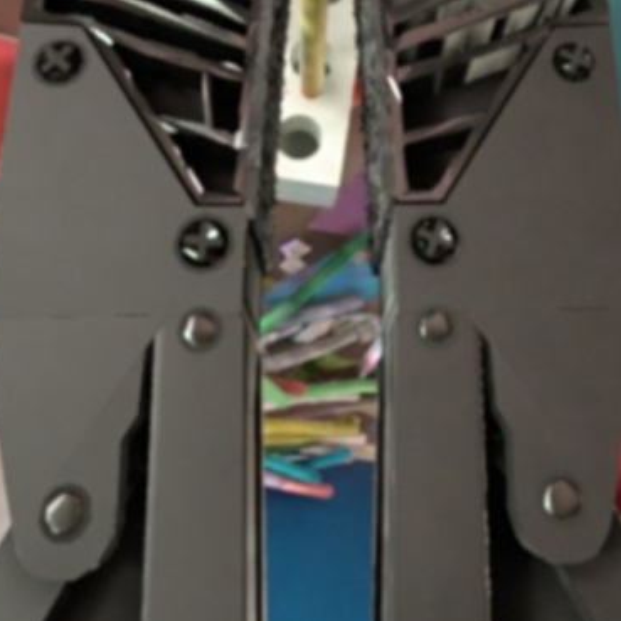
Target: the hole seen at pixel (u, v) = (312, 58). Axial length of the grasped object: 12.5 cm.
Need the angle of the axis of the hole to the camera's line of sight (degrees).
18

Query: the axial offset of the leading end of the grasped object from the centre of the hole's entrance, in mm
1

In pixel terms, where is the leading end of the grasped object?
[311, 88]

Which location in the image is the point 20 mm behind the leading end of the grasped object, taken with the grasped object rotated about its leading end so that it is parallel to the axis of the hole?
[313, 64]

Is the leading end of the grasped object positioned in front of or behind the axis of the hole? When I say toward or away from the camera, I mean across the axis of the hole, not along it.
In front

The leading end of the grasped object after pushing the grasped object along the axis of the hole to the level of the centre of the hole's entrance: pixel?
[311, 89]

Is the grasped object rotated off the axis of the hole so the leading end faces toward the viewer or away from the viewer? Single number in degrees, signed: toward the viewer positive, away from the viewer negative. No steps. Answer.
7
